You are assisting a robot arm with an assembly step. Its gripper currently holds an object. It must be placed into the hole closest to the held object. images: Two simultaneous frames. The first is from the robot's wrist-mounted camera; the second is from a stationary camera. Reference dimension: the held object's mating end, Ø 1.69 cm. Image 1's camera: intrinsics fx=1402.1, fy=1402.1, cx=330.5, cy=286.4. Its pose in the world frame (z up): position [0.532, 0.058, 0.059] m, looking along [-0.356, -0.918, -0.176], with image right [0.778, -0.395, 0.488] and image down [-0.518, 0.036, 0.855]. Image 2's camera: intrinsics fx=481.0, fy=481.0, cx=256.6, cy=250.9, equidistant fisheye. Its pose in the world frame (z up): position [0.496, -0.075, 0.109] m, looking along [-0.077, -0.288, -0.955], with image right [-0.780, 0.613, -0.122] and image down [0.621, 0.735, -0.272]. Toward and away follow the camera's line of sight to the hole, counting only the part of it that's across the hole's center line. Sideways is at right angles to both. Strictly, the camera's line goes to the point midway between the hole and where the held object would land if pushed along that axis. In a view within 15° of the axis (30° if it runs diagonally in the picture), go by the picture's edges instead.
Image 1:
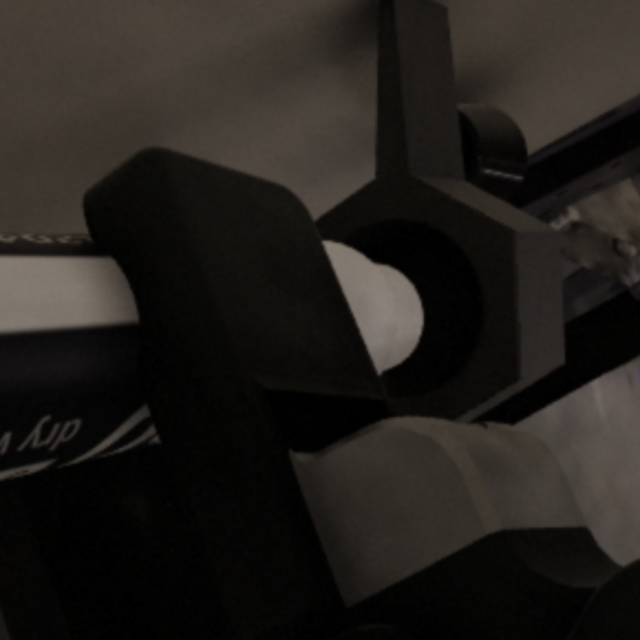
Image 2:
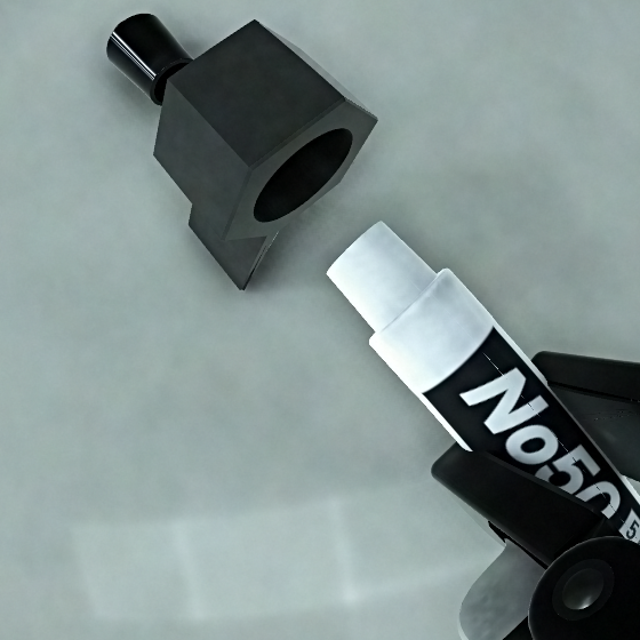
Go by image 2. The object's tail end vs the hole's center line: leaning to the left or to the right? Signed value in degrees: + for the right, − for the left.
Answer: 2
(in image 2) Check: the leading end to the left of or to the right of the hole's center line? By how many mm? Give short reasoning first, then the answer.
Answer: Leading end at (354, 248), hole at (304, 177)
Gap along the axis ≈ 14.9 mm
Pushed straight in, it lands at (294, 181)
Its miss has a component of 10.7 px to the left
Scale that way ≈ 5.98 px/mm
Offset = 10.7 / 5.98 = 1.8 mm
Final answer: left, 1.8 mm
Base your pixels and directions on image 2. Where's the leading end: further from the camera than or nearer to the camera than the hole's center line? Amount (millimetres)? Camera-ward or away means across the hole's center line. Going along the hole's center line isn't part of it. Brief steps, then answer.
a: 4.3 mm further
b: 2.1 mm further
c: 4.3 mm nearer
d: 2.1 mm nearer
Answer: Image 2: leading end at (354, 248), hole at (304, 177)
Image 1: leading end at (373, 317), hole at (397, 308)
Let g be the gap along the axis, d the offset away from image 2's camera, and s the offset to the right in image 2
s ≈ -1.8 mm
In image 2 it looks 13.3 mm out along the axis: 0.94 g + 0.34 d = 13.3
In image 1 it looks 0.6 mm across the axis (down is positive): -0.79 d + 0.61 s = 0.6
Solving: g = 14.9 mm, d = -2.1 mm
Final answer: d
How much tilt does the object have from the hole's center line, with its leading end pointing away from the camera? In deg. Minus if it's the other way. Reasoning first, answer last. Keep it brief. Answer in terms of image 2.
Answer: Leading end at (354, 248)
50 mm back along its center line: (552, 470)
If it were straight, that would be at (549, 482)
The difference has a component of 6.6 px further from the camera
At about 2.53 px/mm, that's 6.6 / 2.53 = 2.6 mm
Its tail end leans asin(2.6 / 50) = 3° that way, so its leading end points nearer to the camera
Final answer: -3
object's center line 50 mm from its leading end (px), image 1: (109, 343)
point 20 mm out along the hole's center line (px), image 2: (385, 265)
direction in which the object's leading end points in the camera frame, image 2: [-0.65, -0.72, 0.24]
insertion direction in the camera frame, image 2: [-0.61, -0.74, 0.29]
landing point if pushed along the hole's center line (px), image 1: (418, 310)
